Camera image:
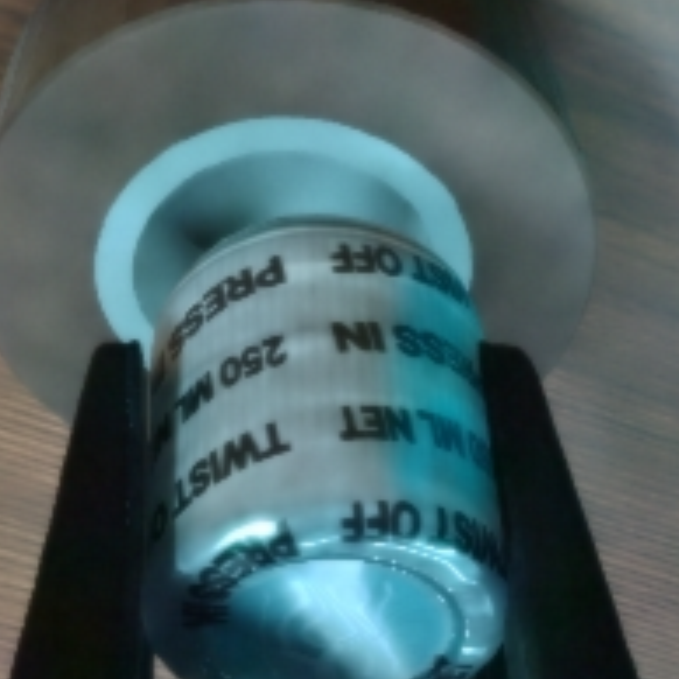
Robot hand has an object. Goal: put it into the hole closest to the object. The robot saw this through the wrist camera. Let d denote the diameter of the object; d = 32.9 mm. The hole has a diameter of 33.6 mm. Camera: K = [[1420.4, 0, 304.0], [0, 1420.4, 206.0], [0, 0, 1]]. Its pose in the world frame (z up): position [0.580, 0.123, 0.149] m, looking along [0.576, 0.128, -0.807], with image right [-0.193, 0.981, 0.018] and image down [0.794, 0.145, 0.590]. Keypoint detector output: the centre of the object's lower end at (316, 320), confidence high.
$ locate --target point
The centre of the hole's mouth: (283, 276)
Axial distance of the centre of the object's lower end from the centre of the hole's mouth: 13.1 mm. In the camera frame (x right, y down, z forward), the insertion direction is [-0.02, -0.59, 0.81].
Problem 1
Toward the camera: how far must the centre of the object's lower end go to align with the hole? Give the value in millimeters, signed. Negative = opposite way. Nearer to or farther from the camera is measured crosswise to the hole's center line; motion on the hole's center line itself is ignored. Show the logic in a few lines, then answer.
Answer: Leading end at (316, 320), hole at (283, 276)
Gap along the axis ≈ 13.1 mm
Pushed straight in, it lands at (313, 242)
Its miss has a component of 32.9 px toward the camera
Scale that way ≈ 7.09 px/mm
Offset = 32.9 / 7.09 = 4.6 mm
=> -4.6
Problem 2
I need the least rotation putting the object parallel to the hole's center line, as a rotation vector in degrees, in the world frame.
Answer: [1, -5, 0]
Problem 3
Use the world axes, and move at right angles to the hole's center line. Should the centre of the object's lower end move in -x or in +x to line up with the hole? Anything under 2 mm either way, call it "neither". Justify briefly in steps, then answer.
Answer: Move right ≈ -3.3 mm, along [-0.21, 0.98, 0.00]
Move away from the camera ≈ 4.6 mm, along [0.98, 0.21, 0.00]
x: -3.3 × -0.21 + 4.6 × 0.98 = 5.2 mm
=> +x
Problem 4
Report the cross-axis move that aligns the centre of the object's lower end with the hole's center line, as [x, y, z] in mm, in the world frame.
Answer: [5.2, -2.3, 0.0]
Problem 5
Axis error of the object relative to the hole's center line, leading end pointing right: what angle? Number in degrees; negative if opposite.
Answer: 0
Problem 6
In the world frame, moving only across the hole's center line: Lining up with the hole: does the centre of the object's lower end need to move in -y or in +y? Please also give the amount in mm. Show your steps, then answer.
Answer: Move right ≈ -3.3 mm, along [-0.21, 0.98, 0.00]
Move away from the camera ≈ 4.6 mm, along [0.98, 0.21, 0.00]
y: -3.3 × 0.98 + 4.6 × 0.21 = -2.3 mm
=> -y, 2.3 mm
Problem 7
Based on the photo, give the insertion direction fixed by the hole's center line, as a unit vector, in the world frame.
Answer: [0.00, 0.00, -1.00]
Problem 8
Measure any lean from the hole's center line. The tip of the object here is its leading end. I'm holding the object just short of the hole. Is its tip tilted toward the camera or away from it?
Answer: Toward the camera.
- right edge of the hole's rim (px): (435, 272)
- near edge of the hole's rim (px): (279, 150)
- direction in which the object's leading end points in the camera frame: [-0.02, -0.65, 0.76]
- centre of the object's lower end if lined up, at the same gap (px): (284, 355)
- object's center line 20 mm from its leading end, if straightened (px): (321, 464)
